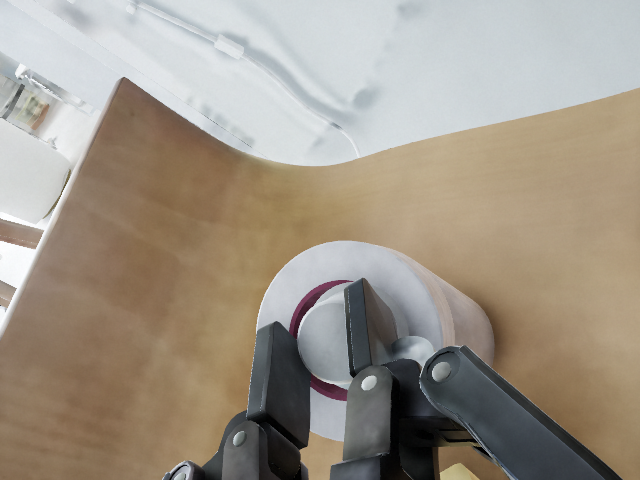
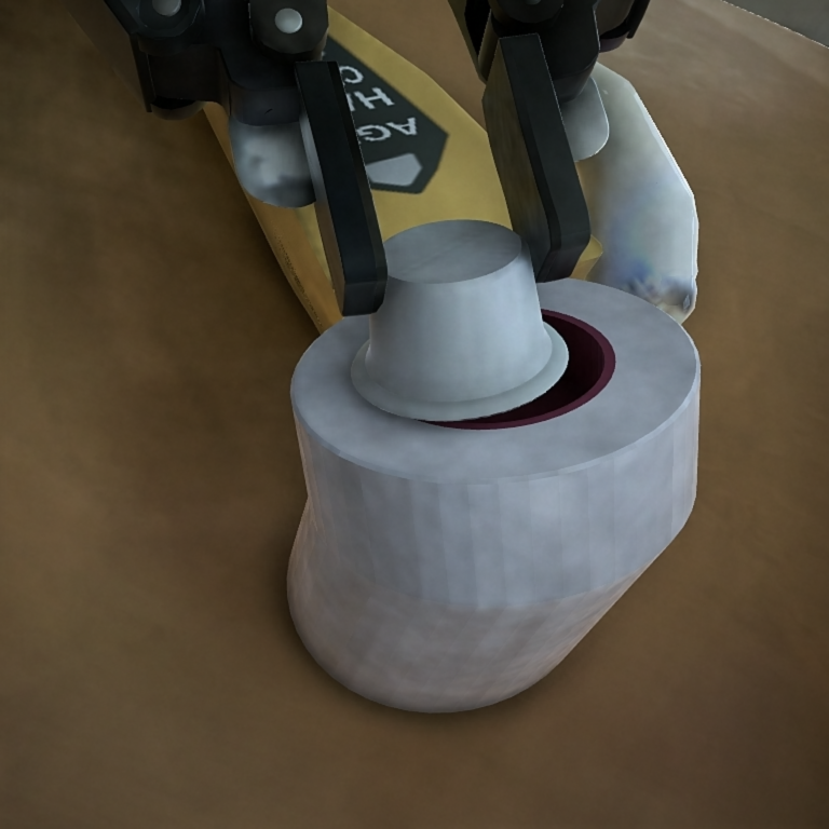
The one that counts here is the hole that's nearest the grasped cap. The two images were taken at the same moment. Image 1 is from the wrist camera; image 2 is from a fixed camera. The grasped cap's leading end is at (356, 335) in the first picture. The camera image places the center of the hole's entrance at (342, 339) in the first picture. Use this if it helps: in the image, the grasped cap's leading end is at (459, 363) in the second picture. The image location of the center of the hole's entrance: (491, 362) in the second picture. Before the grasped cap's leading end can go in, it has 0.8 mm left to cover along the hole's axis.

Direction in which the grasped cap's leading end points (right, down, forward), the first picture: [0.38, 0.08, 0.92]
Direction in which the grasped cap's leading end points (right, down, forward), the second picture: [0.11, 0.84, 0.53]
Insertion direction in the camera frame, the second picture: [0.10, 0.84, 0.53]
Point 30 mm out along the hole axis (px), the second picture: (480, 207)

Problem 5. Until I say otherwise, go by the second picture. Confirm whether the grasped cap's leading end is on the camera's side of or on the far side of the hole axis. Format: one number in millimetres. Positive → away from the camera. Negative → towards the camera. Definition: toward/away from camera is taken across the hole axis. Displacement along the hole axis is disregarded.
-0.6
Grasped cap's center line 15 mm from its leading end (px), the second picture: (451, 288)

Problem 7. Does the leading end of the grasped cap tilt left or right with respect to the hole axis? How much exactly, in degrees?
1° right

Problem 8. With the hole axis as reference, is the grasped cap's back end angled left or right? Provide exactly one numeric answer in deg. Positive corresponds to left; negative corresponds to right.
1
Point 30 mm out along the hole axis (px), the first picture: (309, 349)
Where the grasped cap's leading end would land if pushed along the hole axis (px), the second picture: (459, 367)

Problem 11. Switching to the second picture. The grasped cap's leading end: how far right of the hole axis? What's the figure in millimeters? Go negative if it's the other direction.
-5.9

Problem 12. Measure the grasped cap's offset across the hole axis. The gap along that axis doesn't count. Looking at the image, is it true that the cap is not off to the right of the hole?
Yes
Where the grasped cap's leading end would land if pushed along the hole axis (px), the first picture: (356, 335)

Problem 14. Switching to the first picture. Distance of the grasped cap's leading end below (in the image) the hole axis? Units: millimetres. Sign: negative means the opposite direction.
0.0
